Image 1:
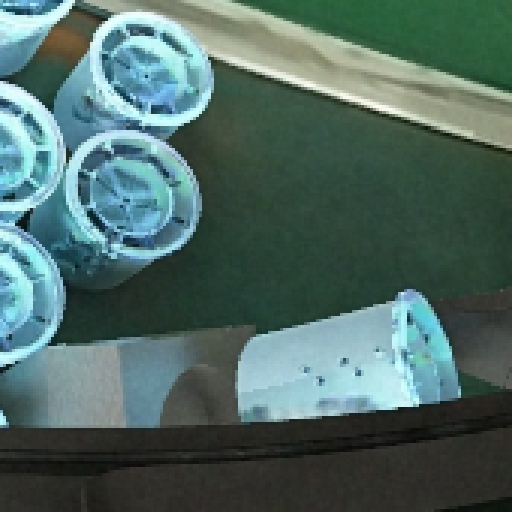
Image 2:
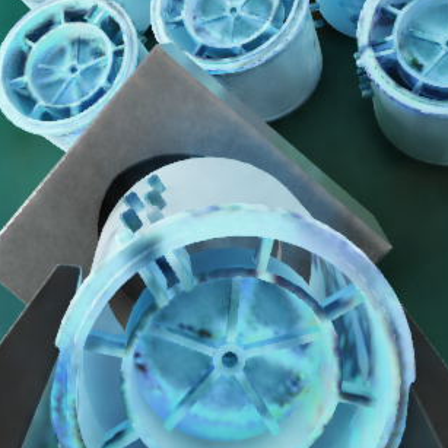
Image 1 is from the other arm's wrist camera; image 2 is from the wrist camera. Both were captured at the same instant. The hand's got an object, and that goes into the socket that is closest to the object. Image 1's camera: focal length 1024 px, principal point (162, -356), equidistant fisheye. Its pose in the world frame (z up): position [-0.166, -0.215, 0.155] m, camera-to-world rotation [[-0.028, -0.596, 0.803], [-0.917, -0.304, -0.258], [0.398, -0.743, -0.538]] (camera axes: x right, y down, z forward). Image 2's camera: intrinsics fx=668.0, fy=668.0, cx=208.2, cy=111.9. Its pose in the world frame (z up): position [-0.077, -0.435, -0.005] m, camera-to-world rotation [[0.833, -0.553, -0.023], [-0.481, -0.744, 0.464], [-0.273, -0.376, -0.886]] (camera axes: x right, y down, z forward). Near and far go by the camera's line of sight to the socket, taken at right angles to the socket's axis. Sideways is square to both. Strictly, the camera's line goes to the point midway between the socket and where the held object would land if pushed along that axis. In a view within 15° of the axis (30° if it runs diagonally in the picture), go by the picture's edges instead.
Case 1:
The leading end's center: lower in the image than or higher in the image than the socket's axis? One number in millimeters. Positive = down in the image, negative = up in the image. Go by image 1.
-10.5
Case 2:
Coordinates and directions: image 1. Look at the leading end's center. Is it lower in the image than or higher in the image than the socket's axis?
Higher
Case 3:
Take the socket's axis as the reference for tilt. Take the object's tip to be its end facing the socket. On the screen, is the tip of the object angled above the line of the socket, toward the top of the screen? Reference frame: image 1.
No
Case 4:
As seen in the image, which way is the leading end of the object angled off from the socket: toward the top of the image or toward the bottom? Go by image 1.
bottom
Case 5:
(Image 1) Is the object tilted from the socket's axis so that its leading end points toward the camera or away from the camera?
Toward
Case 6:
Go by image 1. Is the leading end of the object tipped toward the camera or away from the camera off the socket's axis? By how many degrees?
Toward, 5°
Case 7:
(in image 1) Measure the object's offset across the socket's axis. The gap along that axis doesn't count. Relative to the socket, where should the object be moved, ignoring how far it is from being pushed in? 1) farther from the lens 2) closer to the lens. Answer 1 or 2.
2
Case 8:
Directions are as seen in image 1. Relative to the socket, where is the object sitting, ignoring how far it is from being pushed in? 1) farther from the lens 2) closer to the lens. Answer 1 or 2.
1
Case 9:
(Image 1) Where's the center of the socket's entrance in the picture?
(205, 438)
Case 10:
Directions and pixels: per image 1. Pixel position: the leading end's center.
(273, 406)
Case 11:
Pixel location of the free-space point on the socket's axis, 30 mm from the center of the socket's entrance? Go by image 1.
(285, 435)
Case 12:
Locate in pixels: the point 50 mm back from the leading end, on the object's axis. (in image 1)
(419, 372)
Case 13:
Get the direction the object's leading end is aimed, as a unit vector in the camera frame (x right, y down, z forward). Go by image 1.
[-0.85, 0.45, 0.27]
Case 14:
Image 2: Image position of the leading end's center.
(207, 266)
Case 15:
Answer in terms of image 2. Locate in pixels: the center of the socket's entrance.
(180, 251)
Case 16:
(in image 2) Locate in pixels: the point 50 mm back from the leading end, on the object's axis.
(233, 374)
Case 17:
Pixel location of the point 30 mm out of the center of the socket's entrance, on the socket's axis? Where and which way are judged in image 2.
(164, 295)
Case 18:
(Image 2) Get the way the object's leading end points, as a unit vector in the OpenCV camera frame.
[-0.08, -0.11, 0.99]
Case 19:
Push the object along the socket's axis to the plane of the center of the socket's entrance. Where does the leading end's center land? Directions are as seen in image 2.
(215, 233)
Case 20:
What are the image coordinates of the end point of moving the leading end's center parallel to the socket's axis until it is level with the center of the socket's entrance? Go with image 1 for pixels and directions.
(208, 409)
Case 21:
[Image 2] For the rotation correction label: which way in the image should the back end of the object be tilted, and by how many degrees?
Left, 9°
